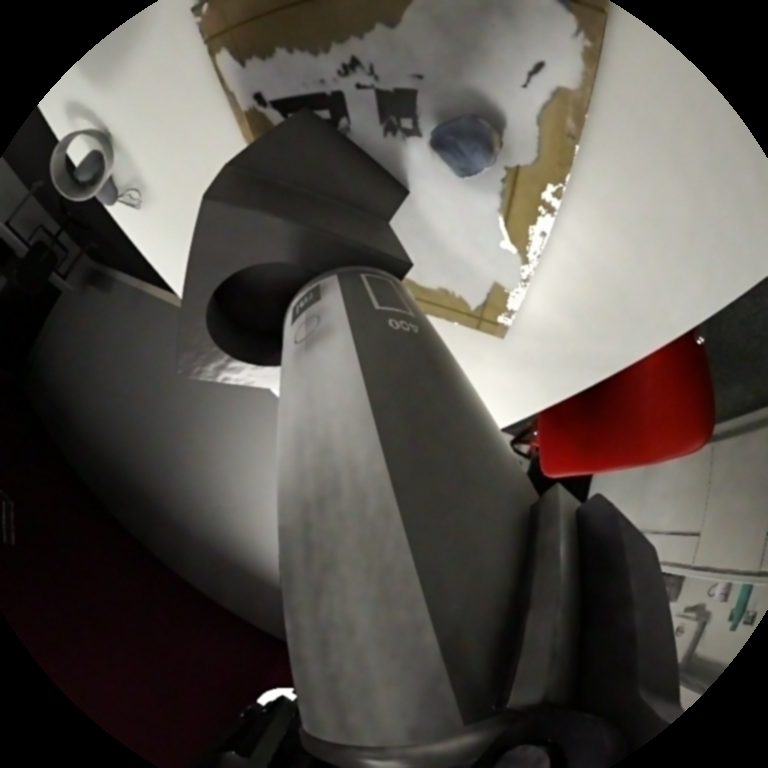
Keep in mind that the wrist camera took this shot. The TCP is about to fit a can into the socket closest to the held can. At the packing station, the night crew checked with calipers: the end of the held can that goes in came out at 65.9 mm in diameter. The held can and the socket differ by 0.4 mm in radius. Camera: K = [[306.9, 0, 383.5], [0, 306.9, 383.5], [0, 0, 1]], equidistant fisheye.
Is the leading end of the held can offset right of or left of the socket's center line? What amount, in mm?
35.9 mm right
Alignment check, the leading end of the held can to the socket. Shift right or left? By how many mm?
35.9 mm left
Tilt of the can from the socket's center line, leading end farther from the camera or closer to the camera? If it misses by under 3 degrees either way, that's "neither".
Farther
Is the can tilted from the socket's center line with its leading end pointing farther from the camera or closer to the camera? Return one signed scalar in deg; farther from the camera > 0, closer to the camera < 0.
15
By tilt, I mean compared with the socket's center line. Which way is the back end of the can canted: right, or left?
It's canted left.
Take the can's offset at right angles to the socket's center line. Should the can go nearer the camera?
Yes
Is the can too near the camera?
No
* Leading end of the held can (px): x=353, y=332
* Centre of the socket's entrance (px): x=275, y=322
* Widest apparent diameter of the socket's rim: 139 px
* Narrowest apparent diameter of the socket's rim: 104 px
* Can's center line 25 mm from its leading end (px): x=361, y=363
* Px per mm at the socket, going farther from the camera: 1.6
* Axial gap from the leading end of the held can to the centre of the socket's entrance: 9.3 mm
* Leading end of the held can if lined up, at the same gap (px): x=275, y=336
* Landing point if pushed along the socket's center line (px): x=349, y=319
